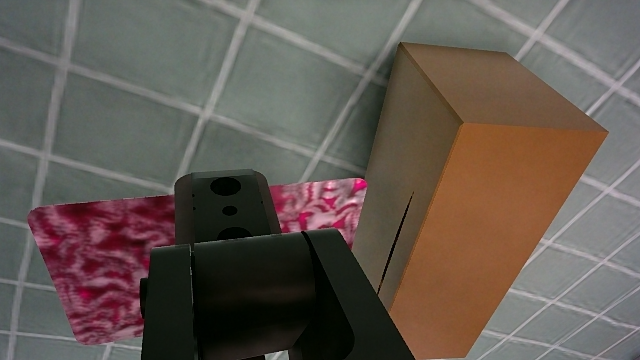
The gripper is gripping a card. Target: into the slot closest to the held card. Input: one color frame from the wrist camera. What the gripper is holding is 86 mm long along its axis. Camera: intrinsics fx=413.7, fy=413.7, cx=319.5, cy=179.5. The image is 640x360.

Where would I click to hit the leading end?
[352, 244]
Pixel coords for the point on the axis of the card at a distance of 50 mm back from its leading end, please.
[196, 267]
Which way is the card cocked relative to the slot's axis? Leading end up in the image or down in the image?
Up
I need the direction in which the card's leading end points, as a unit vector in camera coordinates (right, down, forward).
[0.95, -0.08, 0.30]
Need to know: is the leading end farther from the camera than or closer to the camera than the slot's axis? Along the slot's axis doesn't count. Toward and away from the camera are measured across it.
Closer
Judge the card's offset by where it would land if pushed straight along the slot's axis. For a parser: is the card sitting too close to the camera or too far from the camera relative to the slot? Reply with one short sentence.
It is too close to the camera.
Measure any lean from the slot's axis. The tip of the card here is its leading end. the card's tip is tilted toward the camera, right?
no
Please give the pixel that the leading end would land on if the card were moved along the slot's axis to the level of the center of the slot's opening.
[397, 245]
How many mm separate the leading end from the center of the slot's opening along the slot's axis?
16 mm
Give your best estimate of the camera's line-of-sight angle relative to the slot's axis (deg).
70°
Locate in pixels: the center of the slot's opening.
[390, 254]
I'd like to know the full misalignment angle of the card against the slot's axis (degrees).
10°
